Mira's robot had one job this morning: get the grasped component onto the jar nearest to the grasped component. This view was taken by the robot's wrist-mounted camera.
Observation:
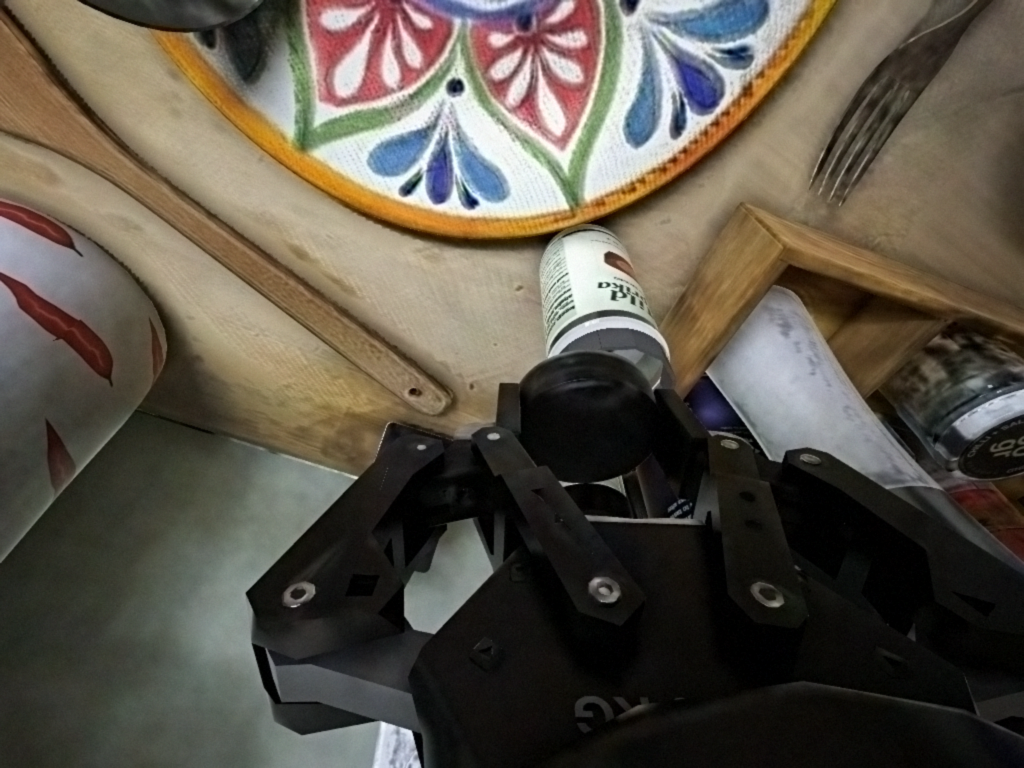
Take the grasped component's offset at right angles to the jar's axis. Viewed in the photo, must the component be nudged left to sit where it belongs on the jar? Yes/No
No
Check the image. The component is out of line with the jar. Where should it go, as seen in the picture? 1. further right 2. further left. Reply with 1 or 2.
1
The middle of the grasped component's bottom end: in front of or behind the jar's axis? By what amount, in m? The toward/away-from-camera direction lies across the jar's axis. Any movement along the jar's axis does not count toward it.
Behind, 0.0002 m
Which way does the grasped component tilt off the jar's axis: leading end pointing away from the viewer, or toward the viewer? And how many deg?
Away, 2°
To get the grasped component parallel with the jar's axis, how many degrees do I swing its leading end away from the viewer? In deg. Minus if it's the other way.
-2
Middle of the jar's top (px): [613, 395]
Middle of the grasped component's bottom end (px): [582, 406]
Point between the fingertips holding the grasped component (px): [581, 407]
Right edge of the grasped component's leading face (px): [652, 392]
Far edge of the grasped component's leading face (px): [593, 452]
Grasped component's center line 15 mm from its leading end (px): [586, 434]
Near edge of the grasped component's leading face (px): [568, 350]
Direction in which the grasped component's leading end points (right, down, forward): [0.01, -0.62, 0.78]
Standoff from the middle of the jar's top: 0.0025 m
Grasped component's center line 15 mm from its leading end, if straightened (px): [587, 436]
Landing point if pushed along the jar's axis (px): [581, 401]
